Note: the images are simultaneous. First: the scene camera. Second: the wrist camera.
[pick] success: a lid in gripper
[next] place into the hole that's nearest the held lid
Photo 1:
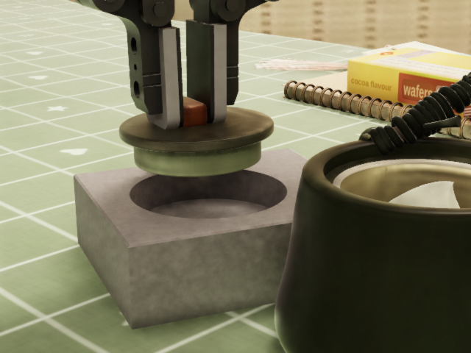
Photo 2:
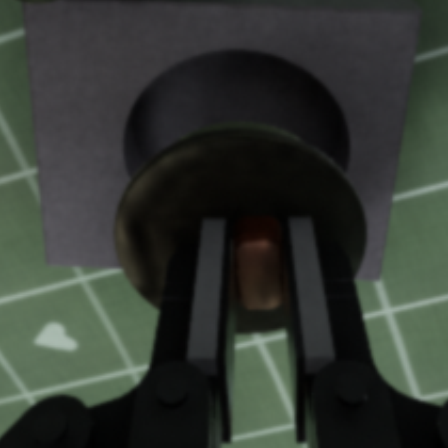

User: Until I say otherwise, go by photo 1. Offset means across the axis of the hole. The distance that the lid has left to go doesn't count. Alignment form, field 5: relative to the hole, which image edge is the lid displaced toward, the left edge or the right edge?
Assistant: Left edge
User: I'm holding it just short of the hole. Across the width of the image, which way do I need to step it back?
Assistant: To the right.
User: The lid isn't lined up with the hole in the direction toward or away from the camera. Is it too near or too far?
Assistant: Too far
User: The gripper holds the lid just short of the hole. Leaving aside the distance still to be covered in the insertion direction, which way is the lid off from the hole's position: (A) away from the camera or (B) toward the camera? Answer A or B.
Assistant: A
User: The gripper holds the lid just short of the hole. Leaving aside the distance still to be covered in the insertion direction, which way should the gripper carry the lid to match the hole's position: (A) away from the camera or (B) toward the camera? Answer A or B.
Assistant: B
